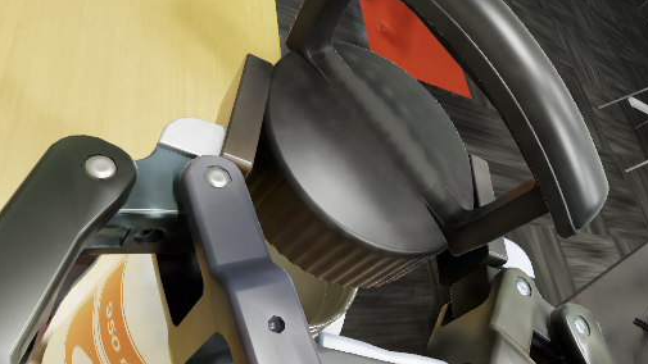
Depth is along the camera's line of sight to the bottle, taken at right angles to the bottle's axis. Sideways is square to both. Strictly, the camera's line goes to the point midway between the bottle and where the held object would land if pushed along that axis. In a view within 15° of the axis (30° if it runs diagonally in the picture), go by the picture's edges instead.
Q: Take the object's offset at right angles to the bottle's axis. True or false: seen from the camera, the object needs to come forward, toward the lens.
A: False

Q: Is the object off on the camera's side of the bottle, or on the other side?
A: the camera's side

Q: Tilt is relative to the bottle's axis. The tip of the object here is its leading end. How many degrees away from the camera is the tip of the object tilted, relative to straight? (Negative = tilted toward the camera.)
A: 2°

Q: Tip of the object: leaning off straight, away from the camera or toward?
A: Away

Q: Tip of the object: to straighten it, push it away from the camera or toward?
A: Toward

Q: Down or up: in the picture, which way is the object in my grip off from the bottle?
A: up

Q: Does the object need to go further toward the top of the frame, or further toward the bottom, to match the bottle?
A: Further toward the bottom

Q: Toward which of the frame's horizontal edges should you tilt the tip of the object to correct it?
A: Toward the top edge

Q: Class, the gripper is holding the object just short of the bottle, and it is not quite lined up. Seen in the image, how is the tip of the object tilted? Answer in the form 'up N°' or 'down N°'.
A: down 4°

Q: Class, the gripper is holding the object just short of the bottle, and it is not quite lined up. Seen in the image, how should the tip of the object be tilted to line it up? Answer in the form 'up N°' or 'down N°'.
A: up 4°
